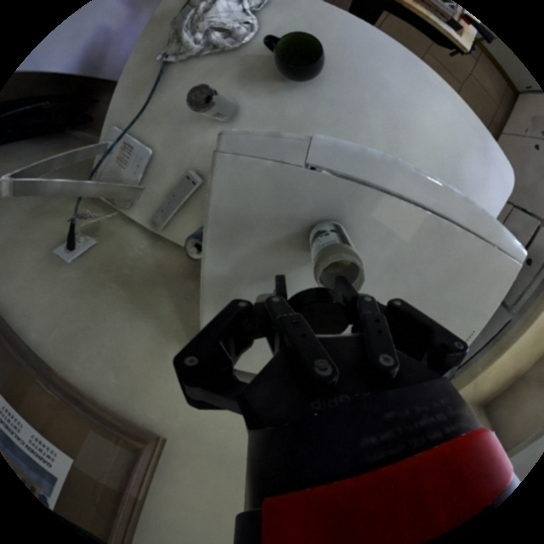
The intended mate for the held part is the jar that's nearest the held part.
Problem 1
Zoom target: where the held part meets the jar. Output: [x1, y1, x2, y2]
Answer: [210, 240, 370, 400]
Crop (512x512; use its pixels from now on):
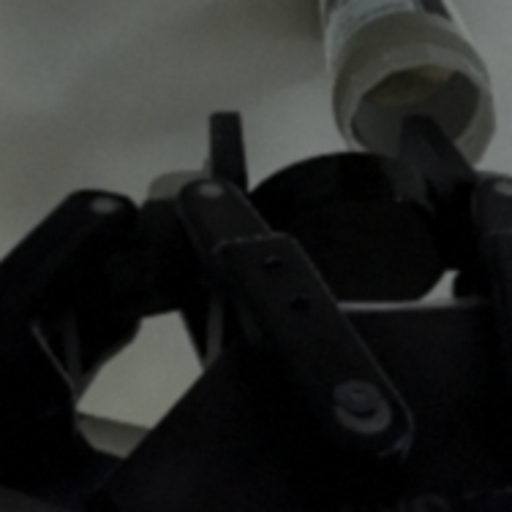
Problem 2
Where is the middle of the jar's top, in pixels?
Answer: (420, 129)
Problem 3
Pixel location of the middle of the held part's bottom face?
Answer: (337, 227)
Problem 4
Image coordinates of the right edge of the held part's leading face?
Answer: (440, 204)
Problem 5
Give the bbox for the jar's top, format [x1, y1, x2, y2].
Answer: [343, 59, 495, 191]
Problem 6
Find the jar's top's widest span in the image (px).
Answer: 154 px
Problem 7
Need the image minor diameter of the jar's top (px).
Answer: 128 px
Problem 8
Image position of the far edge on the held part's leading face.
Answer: (351, 286)
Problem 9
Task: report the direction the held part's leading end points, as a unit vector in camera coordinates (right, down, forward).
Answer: [0.01, -0.63, 0.78]
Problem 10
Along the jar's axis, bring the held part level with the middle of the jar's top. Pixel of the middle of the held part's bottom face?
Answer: (330, 144)
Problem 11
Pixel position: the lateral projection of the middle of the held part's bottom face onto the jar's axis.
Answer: (443, 210)
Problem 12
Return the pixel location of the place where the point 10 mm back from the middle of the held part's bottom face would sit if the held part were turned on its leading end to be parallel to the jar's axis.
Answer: (340, 259)
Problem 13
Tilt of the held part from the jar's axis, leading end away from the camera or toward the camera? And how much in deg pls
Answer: toward, 10°
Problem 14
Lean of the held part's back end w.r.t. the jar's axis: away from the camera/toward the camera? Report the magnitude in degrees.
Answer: away, 10°
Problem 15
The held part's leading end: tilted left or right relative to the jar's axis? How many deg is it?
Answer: left, 3°
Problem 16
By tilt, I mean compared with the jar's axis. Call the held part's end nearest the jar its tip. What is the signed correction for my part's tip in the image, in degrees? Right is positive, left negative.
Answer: 3°
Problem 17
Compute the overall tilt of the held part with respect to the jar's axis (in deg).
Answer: 10°
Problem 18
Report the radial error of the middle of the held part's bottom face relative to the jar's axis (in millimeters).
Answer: 22.6 mm
